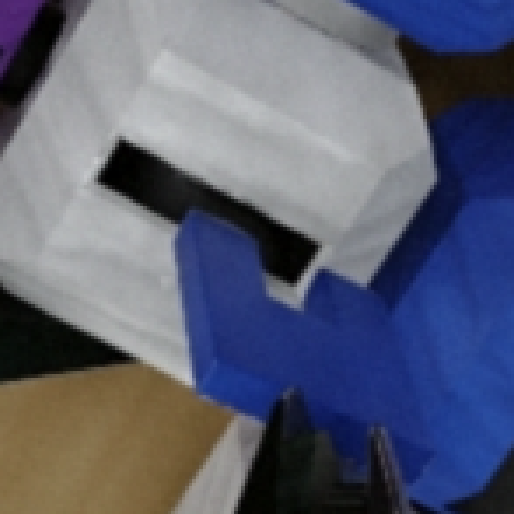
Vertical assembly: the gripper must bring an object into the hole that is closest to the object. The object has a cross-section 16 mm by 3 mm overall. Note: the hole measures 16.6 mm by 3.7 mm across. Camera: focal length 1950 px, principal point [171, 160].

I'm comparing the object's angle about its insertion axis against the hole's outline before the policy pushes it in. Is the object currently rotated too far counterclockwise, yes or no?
Yes.
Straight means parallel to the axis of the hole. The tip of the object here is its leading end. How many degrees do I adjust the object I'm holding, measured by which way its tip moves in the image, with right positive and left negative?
2°
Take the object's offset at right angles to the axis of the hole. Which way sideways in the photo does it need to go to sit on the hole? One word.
left
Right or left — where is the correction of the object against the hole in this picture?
Left
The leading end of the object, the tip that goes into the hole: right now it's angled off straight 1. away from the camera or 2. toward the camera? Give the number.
2
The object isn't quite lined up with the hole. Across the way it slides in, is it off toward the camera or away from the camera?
away
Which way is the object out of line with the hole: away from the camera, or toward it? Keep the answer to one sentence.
It is out of line away from the camera.
